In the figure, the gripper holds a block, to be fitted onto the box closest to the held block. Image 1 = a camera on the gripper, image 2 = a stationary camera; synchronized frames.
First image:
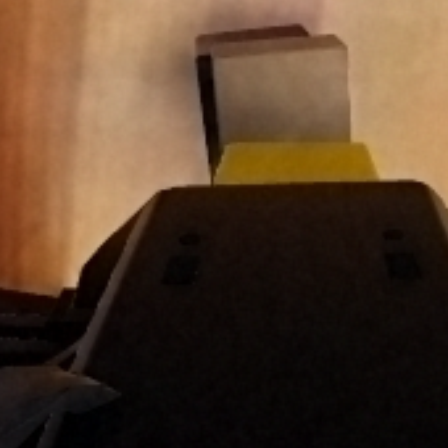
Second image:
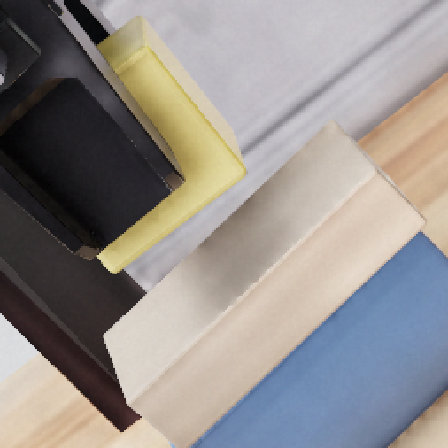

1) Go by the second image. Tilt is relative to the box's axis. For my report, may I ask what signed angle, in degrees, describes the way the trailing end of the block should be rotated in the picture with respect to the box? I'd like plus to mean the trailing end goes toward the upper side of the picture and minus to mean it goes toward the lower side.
-6.8°
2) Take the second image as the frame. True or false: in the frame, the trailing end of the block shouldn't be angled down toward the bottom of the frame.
False
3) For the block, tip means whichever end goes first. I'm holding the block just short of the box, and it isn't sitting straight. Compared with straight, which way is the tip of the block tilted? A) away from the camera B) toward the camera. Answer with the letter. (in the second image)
B
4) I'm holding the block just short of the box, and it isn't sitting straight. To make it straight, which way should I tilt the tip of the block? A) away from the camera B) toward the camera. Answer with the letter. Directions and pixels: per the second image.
A
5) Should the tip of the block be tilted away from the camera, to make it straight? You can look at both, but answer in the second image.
Yes
